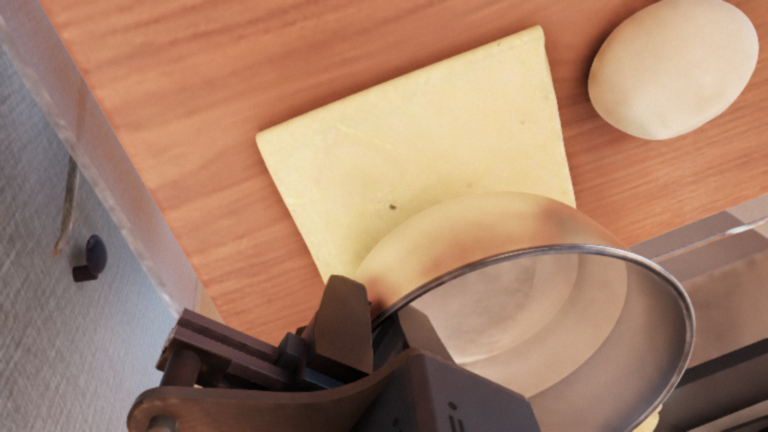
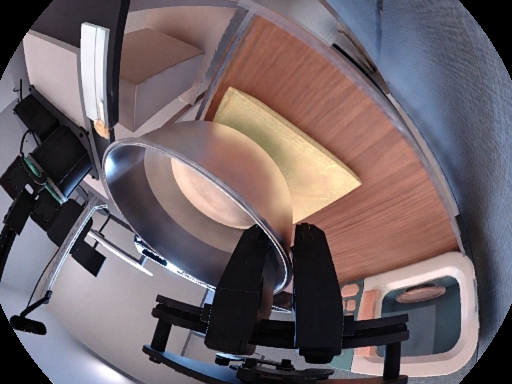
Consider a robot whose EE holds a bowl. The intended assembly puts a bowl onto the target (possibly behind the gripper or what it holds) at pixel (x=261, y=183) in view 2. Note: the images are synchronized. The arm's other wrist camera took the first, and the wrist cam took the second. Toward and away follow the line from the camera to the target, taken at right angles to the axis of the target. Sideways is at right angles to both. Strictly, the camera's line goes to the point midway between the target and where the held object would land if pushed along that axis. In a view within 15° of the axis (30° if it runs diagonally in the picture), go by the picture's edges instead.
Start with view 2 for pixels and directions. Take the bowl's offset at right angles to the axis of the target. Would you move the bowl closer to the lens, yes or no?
No

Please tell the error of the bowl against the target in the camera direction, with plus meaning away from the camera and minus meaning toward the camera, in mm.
-4.9 mm

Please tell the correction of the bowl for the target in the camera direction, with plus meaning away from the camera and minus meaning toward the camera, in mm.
+4.9 mm

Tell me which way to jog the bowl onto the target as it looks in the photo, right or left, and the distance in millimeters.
Right, 26.1 millimeters

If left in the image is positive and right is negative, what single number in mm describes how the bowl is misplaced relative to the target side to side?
+26.1 mm

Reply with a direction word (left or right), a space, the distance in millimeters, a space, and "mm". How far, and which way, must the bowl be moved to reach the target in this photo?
right 26.1 mm

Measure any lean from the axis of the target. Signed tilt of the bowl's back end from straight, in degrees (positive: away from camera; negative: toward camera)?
-6°

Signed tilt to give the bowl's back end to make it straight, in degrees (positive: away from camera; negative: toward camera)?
+6°

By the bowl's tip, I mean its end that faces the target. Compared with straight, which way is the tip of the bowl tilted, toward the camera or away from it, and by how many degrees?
Away from the camera, 6°

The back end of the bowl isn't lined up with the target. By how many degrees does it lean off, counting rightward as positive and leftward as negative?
-6°
